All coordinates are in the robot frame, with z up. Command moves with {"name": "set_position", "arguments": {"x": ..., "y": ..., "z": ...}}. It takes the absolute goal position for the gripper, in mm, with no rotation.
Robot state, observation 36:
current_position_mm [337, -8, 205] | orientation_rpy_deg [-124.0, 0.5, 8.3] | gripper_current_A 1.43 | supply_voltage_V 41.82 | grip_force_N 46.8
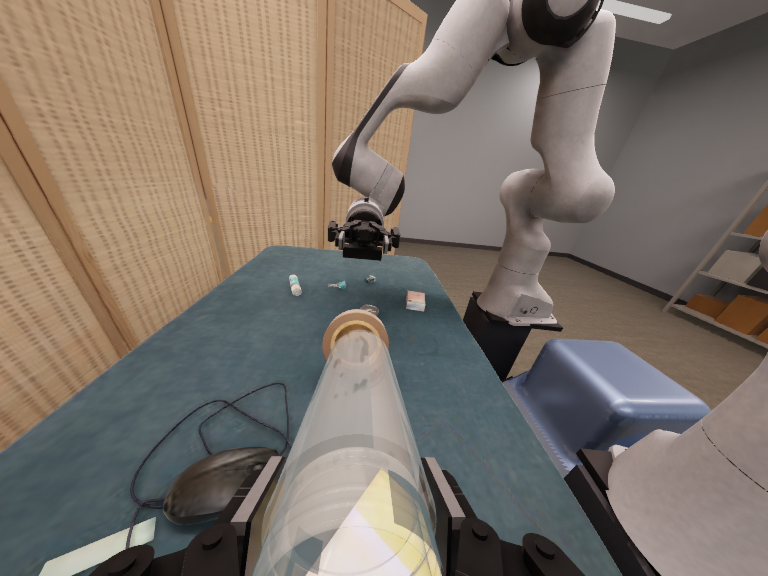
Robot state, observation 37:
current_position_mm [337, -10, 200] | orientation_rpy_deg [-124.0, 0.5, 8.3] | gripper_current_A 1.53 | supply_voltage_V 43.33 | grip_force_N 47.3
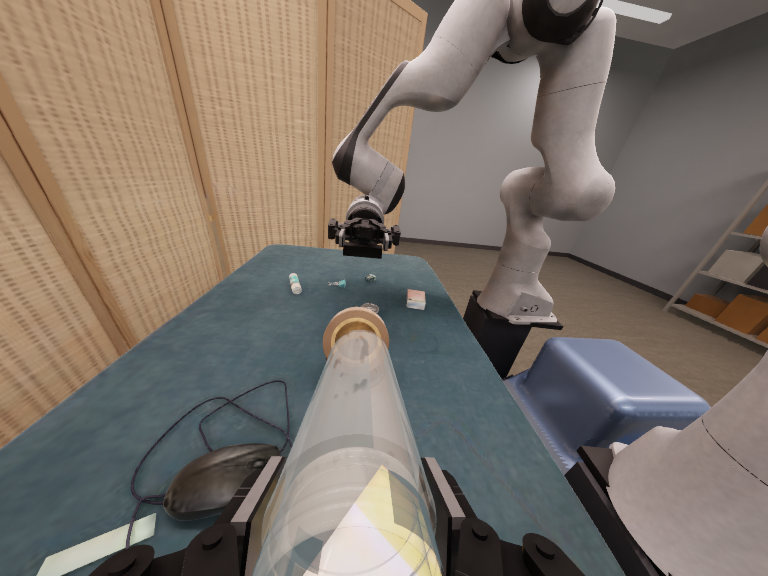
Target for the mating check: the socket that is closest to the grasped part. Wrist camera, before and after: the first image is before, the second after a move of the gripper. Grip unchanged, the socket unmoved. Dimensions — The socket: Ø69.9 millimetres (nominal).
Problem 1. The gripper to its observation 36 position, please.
{"name": "set_position", "arguments": {"x": 337, "y": -8, "z": 205}}
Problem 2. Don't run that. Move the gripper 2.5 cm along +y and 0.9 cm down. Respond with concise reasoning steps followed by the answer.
Now at [337, -10, 200]
Move by [0, 25, -9]
x: 337 + 0 = 337
y: -10 + 25 = 15
z: 200 - 9 = 191
=> {"name": "set_position", "arguments": {"x": 337, "y": 15, "z": 191}}
